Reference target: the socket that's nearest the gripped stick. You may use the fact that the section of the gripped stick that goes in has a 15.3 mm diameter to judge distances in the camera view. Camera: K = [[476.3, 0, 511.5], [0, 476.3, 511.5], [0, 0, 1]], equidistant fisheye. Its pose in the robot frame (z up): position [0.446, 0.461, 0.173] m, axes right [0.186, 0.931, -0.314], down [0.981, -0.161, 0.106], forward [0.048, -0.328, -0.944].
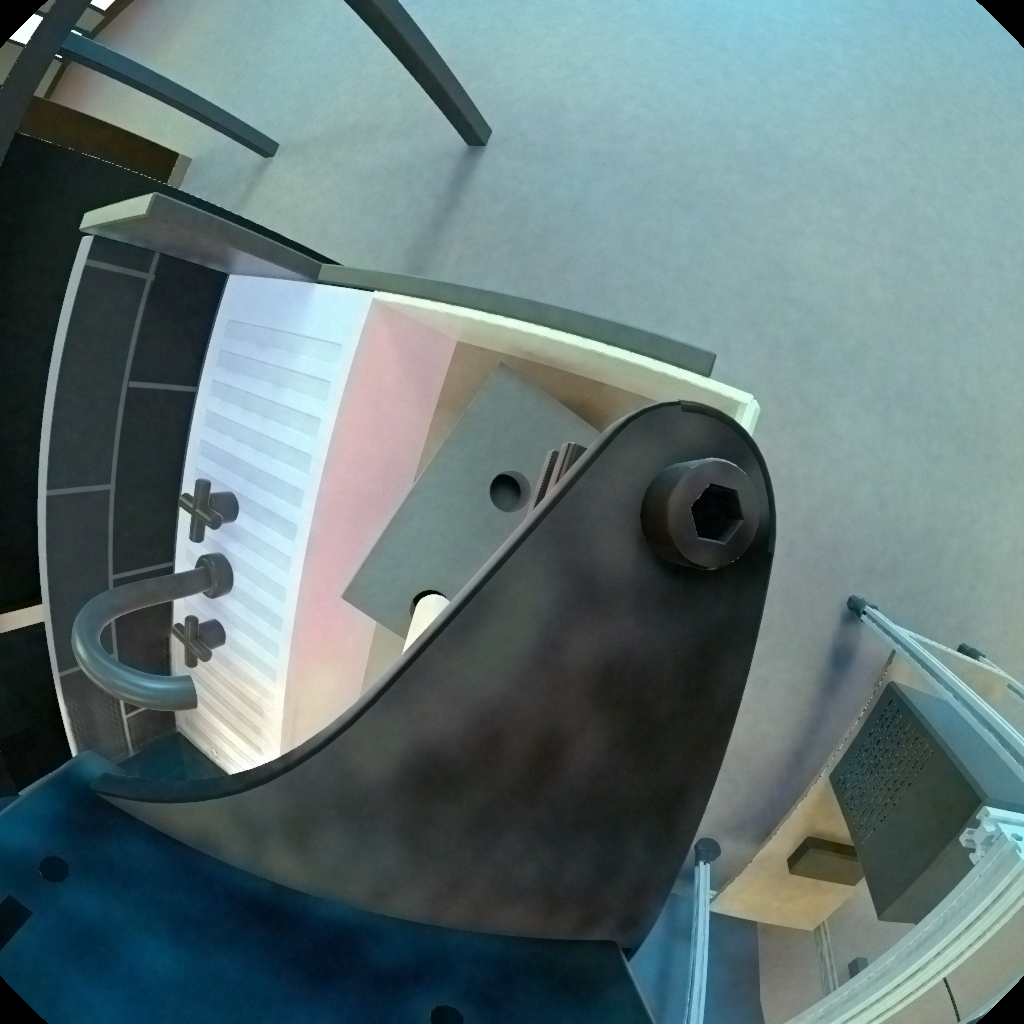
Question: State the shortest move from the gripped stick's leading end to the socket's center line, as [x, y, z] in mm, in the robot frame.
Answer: [3.9, -2.5, 1.3]
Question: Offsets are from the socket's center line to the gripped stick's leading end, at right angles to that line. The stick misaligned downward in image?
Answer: No
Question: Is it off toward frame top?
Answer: Yes
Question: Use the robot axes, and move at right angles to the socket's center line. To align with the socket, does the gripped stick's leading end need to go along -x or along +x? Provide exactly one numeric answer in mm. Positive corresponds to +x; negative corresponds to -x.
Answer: 3.9
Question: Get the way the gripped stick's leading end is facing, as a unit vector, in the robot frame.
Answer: [0.01, -0.45, -0.89]
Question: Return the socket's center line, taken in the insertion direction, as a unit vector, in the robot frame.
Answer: [0.00, -0.46, -0.89]
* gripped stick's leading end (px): (434, 612)
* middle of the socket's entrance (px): (430, 610)
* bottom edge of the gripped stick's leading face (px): (434, 631)
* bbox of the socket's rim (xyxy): [409, 590, 451, 630]
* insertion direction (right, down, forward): [-0.15, -0.02, 0.99]
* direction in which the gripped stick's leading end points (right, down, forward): [-0.14, -0.01, 0.99]
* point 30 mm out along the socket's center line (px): (429, 627)
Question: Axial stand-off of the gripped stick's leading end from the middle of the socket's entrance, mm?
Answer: Unclear from nearly end-on: about 6 to 28 mm. A side view would settle it.
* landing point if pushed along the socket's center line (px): (434, 600)
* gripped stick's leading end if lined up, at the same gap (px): (429, 623)
